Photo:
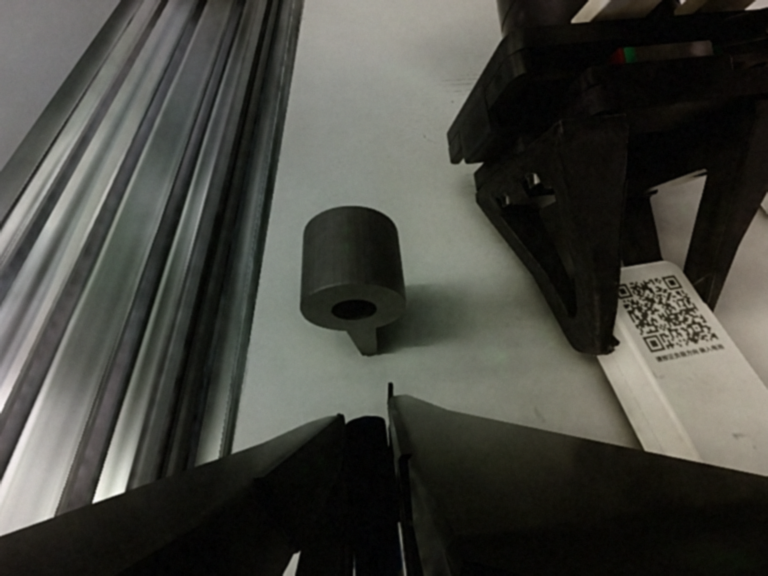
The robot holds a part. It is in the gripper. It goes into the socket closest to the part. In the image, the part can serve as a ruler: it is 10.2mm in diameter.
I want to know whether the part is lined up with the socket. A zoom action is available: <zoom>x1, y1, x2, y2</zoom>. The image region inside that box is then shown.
<zoom>160, 176, 560, 576</zoom>
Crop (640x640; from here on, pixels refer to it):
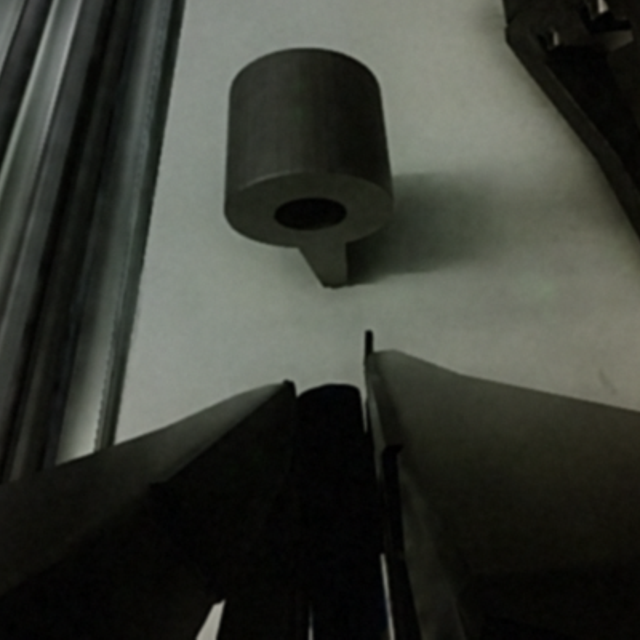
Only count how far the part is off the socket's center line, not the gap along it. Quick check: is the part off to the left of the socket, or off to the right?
It's off to the right.
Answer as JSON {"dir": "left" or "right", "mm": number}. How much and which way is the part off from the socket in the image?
{"dir": "right", "mm": 2}
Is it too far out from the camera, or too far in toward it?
Too far out from the camera, 4 mm.
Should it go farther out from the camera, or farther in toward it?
Farther in toward the camera, 4 mm.
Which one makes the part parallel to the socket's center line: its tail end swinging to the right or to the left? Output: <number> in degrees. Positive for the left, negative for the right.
+2.6
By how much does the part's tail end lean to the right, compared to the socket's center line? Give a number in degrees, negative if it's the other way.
+2.6
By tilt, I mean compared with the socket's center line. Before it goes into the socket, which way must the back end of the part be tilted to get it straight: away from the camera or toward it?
The back end must be tilted 6.3° away from the camera.
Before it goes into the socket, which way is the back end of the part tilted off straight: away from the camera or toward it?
The back end is tilted 6.3° toward the camera.
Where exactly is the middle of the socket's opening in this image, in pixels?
[310, 215]
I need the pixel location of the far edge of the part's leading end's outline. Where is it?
[328, 394]
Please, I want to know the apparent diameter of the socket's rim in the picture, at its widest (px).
72 px
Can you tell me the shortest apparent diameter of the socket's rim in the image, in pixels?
32 px
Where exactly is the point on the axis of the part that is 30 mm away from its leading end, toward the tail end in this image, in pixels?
[350, 620]
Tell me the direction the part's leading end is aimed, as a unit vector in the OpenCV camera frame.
[-0.13, -0.80, 0.58]
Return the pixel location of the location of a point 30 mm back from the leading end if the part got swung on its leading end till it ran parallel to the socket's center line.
[339, 618]
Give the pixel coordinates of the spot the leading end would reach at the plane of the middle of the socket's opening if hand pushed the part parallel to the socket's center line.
[319, 224]
